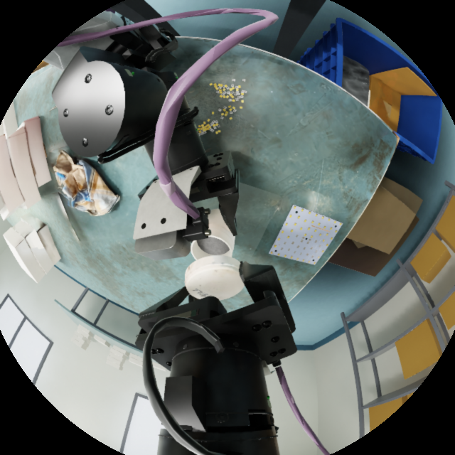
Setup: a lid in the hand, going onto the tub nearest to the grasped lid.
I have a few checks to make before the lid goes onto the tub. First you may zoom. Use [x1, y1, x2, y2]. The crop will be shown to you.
[170, 190, 280, 300]
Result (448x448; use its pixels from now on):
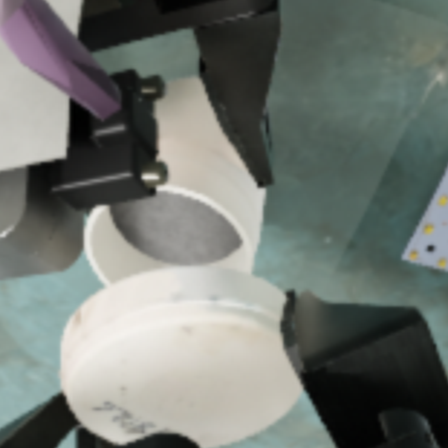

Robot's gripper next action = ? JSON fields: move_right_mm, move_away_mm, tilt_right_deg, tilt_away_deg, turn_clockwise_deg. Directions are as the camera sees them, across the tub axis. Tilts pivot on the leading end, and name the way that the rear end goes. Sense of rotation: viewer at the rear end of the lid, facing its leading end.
{"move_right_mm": -10.4, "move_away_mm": 6.6, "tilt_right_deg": -16, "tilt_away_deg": 0, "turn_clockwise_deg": 0}
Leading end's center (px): (182, 346)
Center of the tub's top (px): (167, 255)
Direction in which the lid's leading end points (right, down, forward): [-0.15, -0.60, 0.79]
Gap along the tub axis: 39.4 mm
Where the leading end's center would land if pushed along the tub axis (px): (203, 248)
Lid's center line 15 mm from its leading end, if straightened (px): (172, 391)
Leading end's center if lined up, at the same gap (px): (140, 351)
